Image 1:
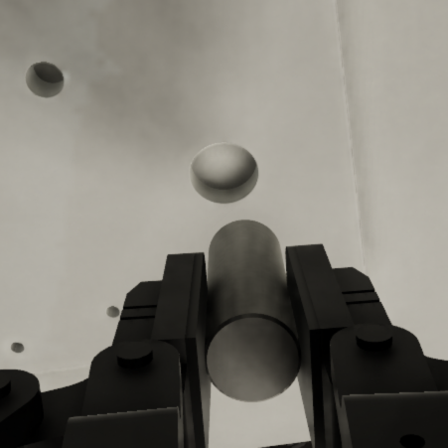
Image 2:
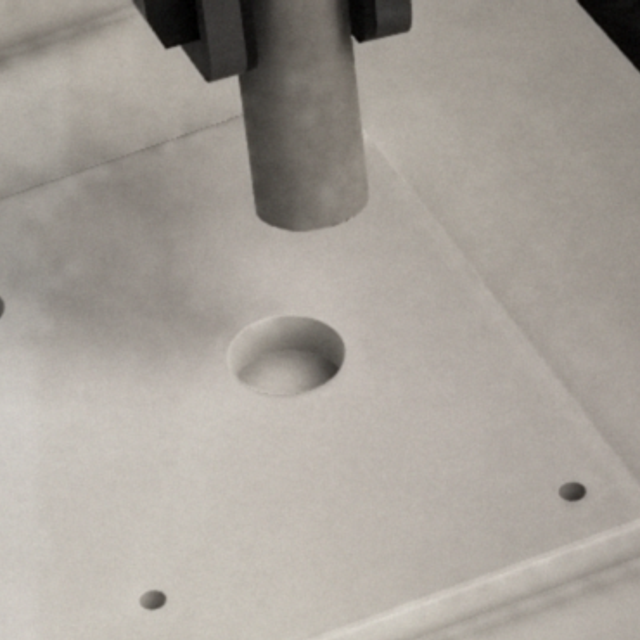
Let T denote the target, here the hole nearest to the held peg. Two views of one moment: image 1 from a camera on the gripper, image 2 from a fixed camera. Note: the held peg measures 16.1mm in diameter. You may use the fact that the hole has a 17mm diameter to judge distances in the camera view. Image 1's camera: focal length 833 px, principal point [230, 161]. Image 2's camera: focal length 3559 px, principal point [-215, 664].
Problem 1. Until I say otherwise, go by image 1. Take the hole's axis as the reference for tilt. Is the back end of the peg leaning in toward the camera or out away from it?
toward
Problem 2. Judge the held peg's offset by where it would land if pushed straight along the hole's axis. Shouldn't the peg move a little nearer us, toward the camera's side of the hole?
Yes
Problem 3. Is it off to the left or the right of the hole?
right
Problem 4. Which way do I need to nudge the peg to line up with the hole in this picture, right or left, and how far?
Left, 4 mm
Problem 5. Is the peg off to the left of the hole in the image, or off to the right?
It's off to the right.
